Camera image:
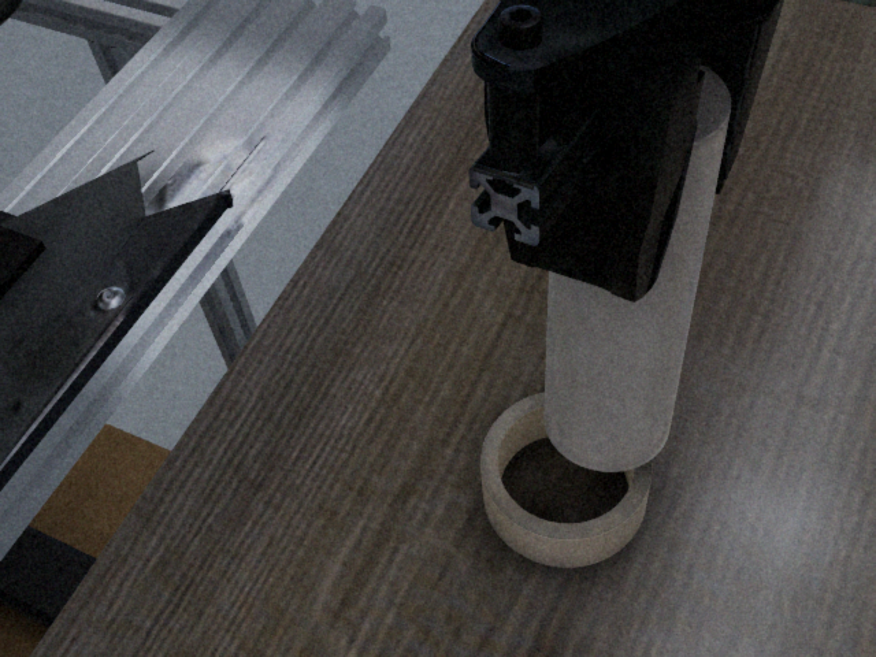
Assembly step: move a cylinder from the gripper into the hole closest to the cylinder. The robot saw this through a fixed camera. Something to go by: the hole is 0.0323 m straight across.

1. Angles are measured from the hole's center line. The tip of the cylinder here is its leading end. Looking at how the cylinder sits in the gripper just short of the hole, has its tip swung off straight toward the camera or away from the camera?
Its tip has swung 5° toward the camera.

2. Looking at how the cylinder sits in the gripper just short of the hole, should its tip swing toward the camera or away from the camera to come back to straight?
Its tip should swing 5° away from the camera.

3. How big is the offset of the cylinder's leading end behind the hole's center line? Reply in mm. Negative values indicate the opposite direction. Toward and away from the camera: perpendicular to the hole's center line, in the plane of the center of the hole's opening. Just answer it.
+7.6

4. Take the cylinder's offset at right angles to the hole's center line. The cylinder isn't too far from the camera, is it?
Yes, it is.
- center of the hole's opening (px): (565, 460)
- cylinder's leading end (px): (606, 421)
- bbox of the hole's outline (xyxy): [498, 403, 634, 522]
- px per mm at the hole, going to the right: 4.2
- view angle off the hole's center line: 29 degrees
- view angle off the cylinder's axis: 37 degrees
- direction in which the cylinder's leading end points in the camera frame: [0.06, 0.67, 0.74]
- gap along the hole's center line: 7.5 mm
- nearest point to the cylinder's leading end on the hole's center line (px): (566, 445)
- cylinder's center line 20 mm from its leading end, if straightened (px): (611, 373)
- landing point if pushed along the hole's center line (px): (604, 437)
